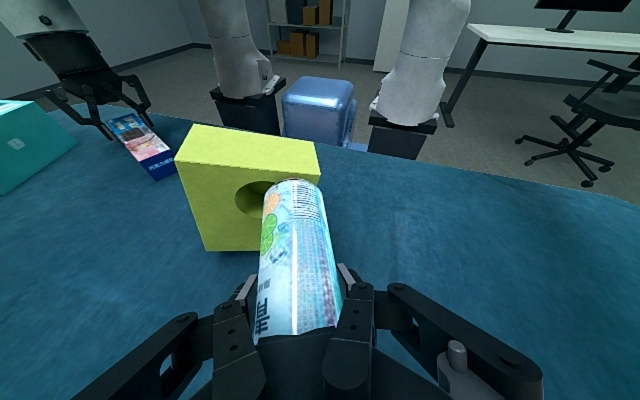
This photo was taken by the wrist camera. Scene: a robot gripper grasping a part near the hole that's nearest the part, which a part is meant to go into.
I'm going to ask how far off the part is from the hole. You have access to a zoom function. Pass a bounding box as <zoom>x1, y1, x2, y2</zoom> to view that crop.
<zoom>180, 100, 440, 360</zoom>
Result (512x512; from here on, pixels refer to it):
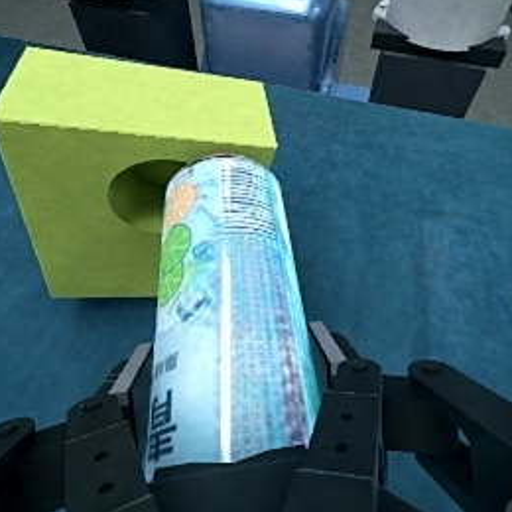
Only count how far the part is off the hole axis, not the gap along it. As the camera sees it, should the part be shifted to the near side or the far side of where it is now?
the far side
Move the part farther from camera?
Yes
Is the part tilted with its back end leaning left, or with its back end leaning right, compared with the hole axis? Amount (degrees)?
1 degree left
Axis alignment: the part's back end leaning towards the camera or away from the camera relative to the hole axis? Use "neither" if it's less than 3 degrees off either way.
neither
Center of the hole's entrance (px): (168,200)
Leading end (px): (224,189)
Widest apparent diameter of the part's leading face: 102 px
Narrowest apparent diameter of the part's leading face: 67 px
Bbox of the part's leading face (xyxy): [171, 152, 273, 220]
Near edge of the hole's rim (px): (163,159)
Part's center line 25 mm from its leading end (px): (226,230)
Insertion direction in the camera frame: [-0.15, -0.75, 0.64]
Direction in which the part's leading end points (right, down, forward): [-0.13, -0.76, 0.64]
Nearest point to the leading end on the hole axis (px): (167,204)
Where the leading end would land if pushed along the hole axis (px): (223,186)
